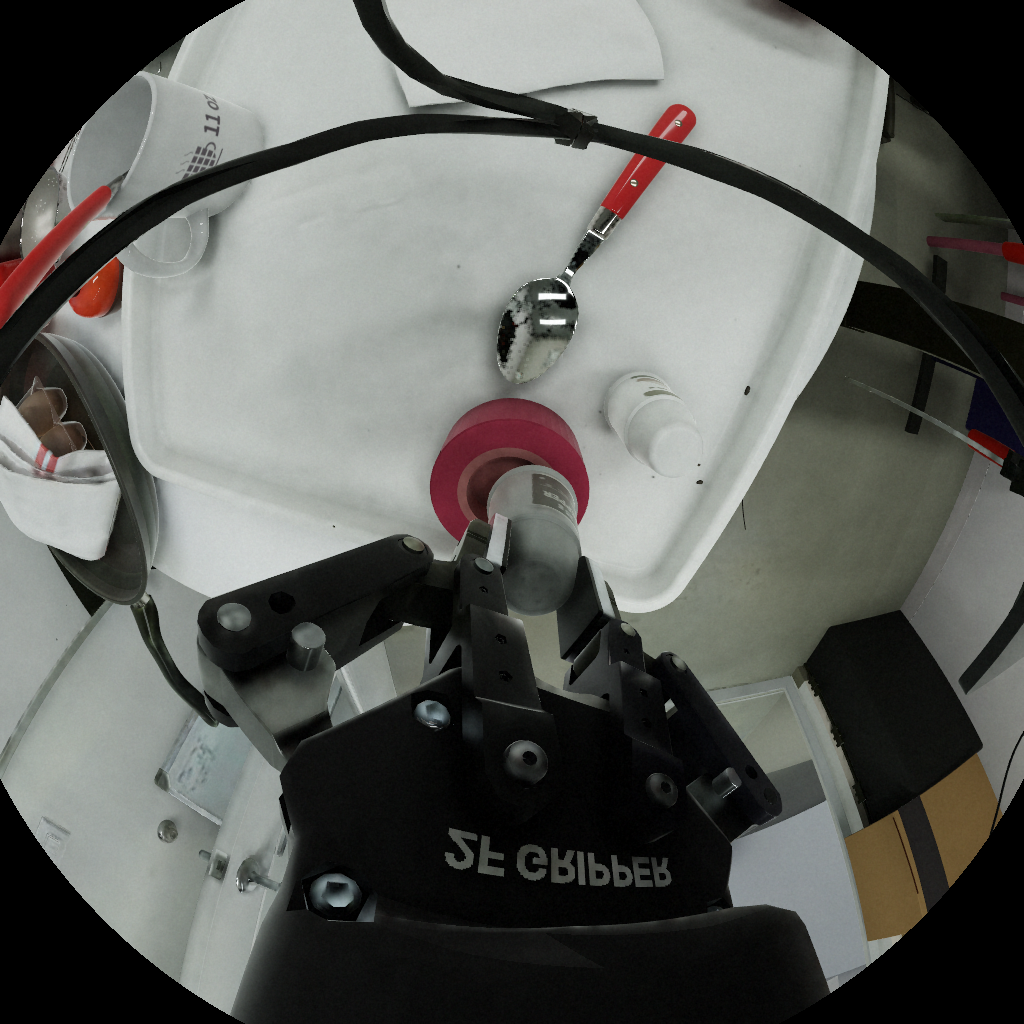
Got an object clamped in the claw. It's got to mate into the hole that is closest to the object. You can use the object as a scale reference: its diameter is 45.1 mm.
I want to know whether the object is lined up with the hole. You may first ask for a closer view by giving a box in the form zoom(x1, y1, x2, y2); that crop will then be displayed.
zoom(320, 360, 670, 710)
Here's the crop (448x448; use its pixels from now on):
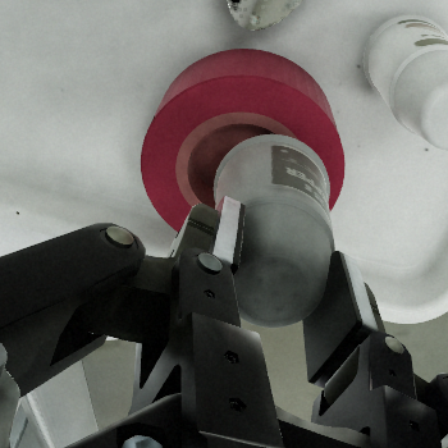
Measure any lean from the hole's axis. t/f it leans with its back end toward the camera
true
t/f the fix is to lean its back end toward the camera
false
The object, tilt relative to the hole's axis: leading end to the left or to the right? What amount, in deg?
0.8 degrees right
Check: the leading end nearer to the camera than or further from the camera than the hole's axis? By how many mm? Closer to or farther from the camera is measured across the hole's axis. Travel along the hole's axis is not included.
2.9 mm nearer
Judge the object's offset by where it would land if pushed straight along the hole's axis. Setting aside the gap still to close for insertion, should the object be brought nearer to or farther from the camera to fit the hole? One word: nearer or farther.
farther
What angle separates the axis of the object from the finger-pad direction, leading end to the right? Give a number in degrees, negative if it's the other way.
0.0
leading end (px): (271, 189)
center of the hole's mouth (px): (242, 173)
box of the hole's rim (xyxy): [187, 123, 296, 218]
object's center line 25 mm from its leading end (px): (272, 215)
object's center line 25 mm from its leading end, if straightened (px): (272, 226)
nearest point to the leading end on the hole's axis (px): (240, 194)
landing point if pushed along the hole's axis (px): (271, 168)
